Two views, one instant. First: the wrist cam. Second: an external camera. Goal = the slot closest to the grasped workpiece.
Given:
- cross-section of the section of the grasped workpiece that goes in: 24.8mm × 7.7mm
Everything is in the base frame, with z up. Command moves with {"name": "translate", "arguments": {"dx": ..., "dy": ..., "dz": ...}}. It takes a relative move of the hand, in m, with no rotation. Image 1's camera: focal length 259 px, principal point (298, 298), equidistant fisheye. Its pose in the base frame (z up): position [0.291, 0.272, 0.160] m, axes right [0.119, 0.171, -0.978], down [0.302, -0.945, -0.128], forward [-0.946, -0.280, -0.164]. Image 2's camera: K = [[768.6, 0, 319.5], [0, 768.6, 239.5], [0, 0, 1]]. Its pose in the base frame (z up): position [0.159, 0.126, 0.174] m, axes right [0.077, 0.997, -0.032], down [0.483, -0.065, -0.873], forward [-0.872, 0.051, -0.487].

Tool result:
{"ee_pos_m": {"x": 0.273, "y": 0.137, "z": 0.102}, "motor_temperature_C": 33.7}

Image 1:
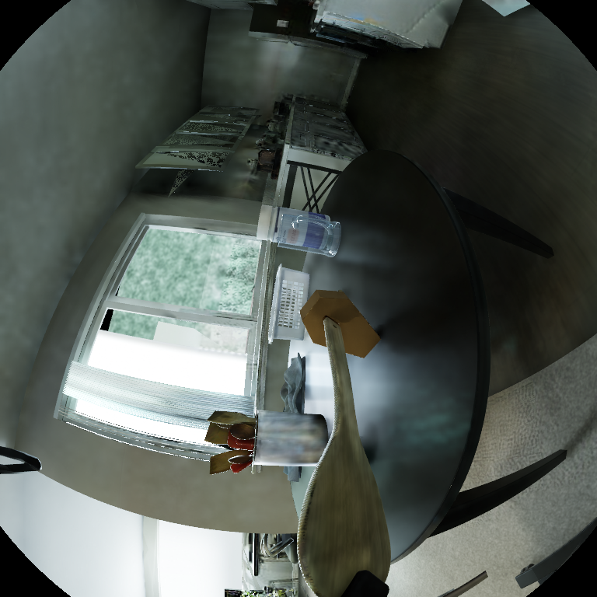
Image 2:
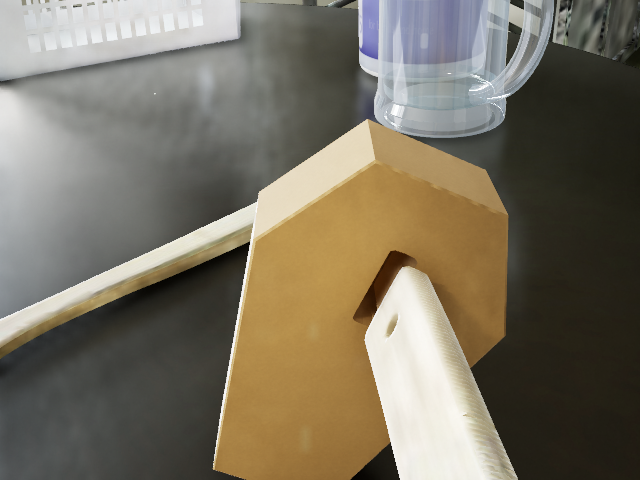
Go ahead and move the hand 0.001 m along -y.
{"name": "translate", "arguments": {"dx": 0.000, "dy": -0.001, "dz": 0.000}}
